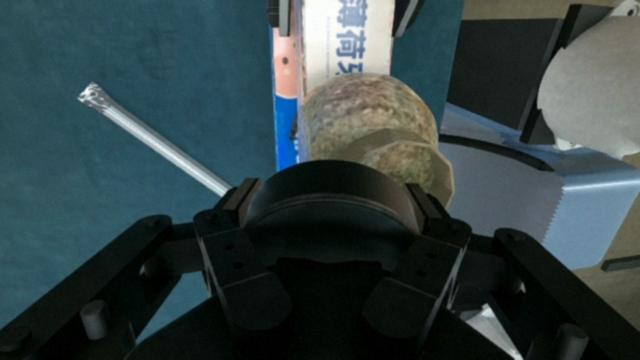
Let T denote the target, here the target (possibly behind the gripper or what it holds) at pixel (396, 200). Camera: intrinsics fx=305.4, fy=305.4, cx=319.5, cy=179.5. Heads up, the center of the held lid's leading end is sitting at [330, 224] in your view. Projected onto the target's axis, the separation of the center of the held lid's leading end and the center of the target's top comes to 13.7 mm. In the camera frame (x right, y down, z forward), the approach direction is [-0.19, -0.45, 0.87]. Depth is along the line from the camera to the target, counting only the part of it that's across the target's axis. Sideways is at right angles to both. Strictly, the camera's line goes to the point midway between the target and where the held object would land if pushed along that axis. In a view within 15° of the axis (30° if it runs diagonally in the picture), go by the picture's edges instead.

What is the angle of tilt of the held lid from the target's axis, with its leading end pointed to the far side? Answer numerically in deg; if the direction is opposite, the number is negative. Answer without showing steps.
-4
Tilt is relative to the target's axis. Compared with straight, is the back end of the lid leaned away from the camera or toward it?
Away from the camera
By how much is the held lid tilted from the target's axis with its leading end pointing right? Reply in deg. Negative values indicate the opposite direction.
17
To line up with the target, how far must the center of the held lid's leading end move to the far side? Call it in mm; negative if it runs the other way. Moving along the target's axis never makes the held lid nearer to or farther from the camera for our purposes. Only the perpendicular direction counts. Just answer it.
17.1
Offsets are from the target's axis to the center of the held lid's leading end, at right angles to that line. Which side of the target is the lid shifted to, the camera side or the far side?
The camera side, 17.1 mm.
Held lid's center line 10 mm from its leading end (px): [329, 243]
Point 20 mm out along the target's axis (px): [416, 225]
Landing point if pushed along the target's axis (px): [323, 206]
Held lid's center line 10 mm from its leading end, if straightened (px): [335, 239]
